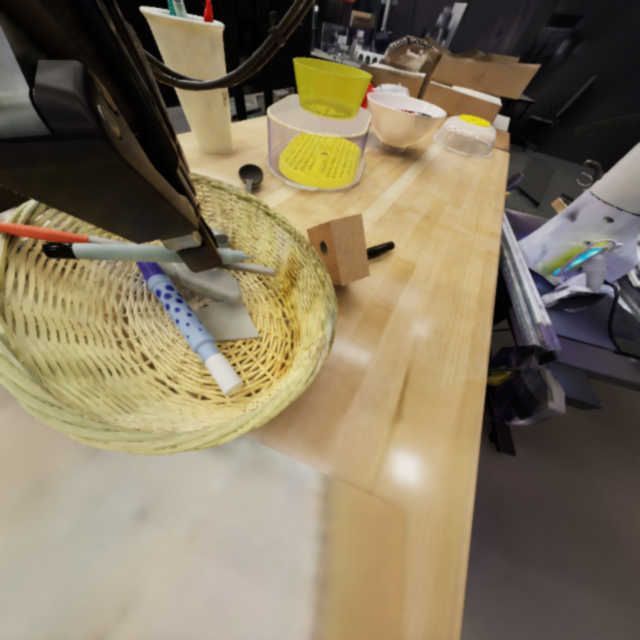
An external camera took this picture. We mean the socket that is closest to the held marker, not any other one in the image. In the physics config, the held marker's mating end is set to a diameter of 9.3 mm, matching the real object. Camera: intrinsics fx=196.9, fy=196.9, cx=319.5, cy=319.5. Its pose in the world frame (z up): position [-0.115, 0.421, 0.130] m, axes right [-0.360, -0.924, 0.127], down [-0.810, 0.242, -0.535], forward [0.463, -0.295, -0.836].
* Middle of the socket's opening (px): [323, 248]
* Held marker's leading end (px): [253, 257]
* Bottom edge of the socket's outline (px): [325, 254]
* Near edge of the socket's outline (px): [326, 247]
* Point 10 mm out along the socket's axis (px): [314, 250]
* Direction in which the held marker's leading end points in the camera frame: [0.87, -0.12, 0.48]
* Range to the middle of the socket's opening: 19.0 cm
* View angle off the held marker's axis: 78°
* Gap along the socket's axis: 61.0 mm
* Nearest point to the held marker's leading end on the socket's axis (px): [258, 266]
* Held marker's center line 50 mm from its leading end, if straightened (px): [185, 274]
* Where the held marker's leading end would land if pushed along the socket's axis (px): [318, 240]
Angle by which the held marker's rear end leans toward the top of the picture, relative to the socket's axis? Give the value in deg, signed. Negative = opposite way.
16
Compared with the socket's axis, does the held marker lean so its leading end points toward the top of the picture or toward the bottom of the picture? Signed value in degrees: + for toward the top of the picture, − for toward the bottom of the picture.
-16
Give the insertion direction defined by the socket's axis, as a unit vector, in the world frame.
[0.16, -0.99, 0.00]
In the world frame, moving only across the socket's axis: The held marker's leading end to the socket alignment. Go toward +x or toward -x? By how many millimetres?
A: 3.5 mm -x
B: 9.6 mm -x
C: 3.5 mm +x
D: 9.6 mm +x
B
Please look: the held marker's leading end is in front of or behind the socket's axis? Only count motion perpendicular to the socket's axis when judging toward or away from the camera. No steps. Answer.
Behind
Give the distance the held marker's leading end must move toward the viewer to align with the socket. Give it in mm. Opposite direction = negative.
6.2
